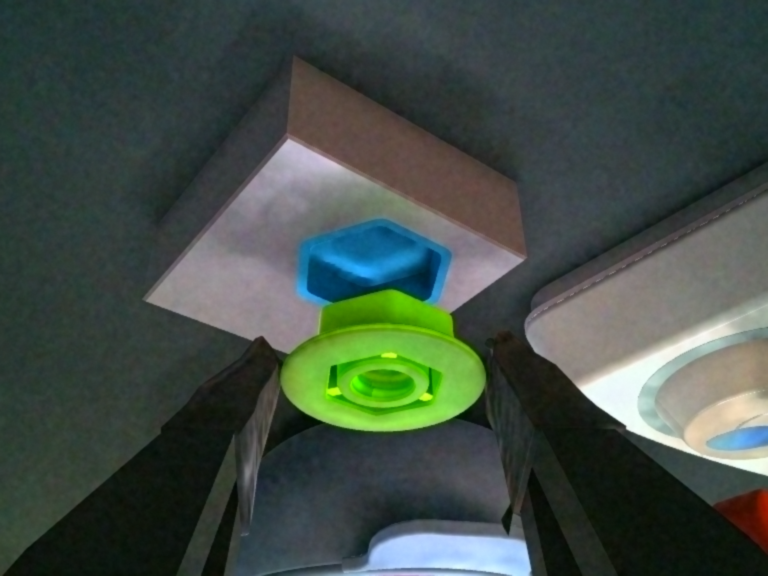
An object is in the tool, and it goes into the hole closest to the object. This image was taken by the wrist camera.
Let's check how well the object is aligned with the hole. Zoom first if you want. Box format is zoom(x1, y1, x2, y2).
zoom(260, 160, 550, 450)
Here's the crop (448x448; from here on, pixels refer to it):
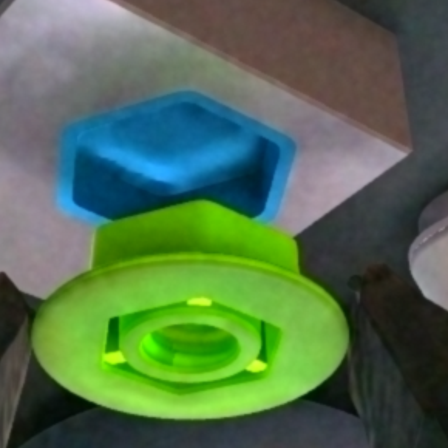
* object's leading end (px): [190, 263]
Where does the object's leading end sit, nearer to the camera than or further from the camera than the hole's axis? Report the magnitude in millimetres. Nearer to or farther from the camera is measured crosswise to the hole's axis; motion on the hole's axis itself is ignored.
further, 3 mm
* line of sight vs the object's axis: 56.6 degrees
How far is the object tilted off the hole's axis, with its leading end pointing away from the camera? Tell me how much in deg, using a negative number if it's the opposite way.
-0.6
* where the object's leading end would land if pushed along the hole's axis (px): [189, 188]
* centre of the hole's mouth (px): [173, 175]
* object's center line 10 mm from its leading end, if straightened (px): [190, 334]
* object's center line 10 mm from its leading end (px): [190, 334]
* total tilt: 0.8 degrees
